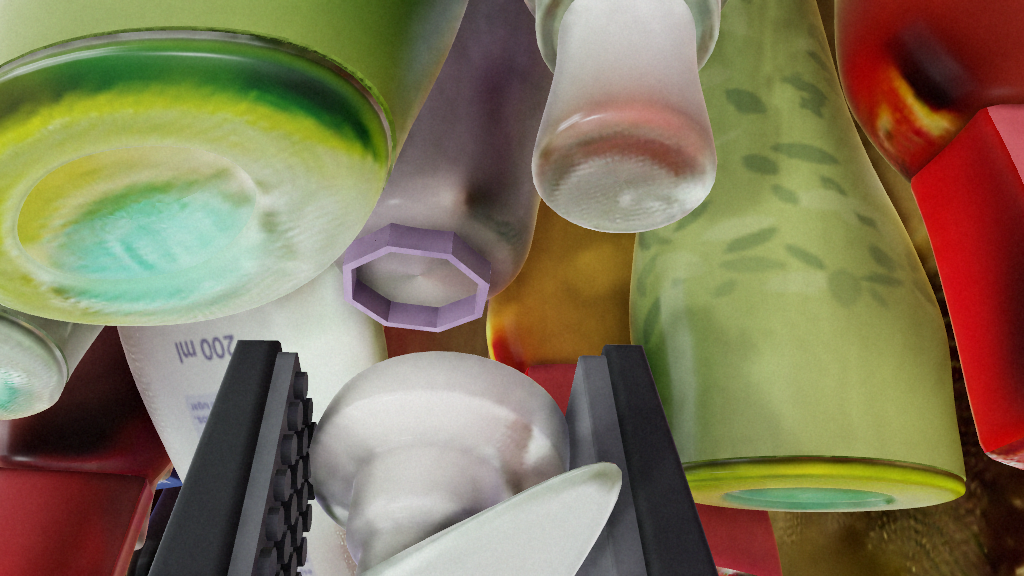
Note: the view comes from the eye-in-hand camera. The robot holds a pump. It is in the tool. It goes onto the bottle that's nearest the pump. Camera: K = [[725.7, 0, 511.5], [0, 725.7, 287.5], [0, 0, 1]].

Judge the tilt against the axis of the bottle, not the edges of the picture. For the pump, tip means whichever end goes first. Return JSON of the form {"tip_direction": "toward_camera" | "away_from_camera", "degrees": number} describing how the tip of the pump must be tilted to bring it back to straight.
{"tip_direction": "toward_camera", "degrees": 20}
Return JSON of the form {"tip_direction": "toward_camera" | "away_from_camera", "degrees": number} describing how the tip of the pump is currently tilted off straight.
{"tip_direction": "away_from_camera", "degrees": 20}
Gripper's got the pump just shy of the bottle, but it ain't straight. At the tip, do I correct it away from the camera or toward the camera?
Toward
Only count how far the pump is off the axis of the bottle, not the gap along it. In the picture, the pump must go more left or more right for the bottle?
More left
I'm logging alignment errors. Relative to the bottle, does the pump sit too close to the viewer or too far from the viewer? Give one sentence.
It sits too close to the viewer.
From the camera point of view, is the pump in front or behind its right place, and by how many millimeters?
In front, 18.2 mm
